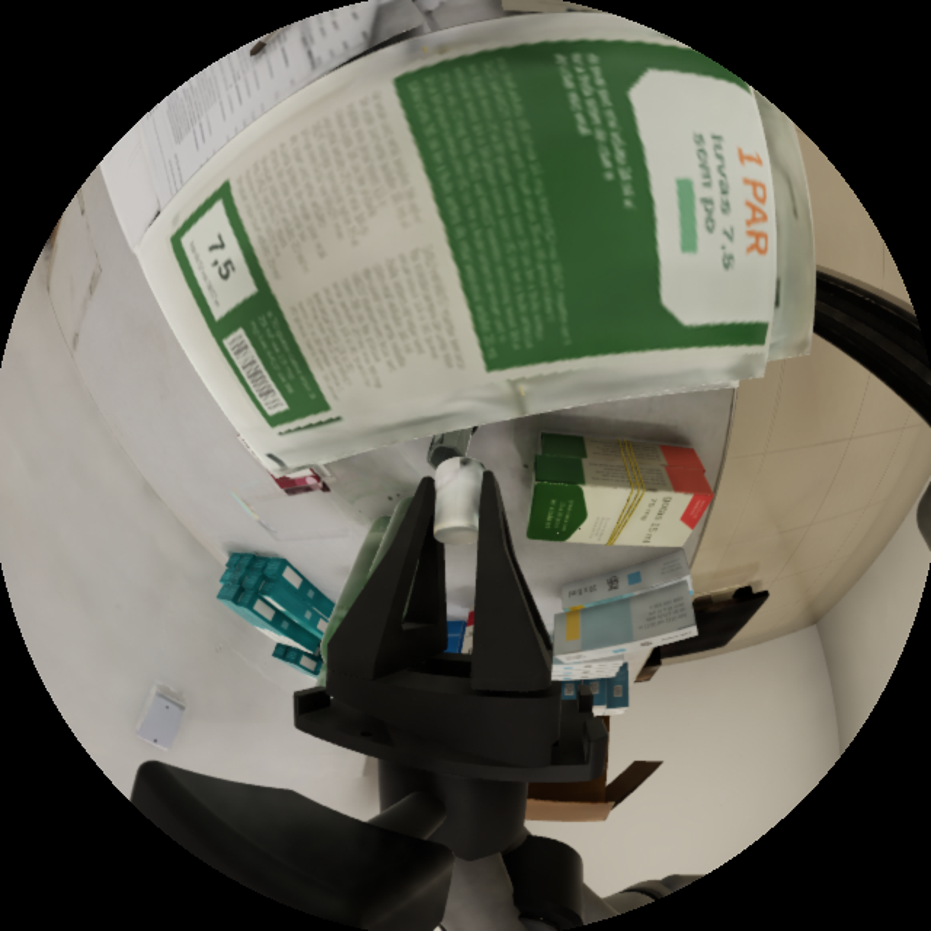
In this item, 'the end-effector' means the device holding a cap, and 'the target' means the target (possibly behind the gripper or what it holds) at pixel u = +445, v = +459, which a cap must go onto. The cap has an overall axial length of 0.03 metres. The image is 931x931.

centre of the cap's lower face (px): (460, 471)
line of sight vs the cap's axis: 54.4°
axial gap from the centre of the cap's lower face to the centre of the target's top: 6.0 mm
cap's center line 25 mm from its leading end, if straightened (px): (448, 516)
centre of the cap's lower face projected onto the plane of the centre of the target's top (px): (463, 462)
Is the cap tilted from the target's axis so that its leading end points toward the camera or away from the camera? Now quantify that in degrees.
toward, 10.8°
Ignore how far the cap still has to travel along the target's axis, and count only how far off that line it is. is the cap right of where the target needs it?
yes
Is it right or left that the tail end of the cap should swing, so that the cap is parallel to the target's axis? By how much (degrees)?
left, 9.8°
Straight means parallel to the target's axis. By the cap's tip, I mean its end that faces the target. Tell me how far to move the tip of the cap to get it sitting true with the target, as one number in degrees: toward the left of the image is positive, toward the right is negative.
-9.8°
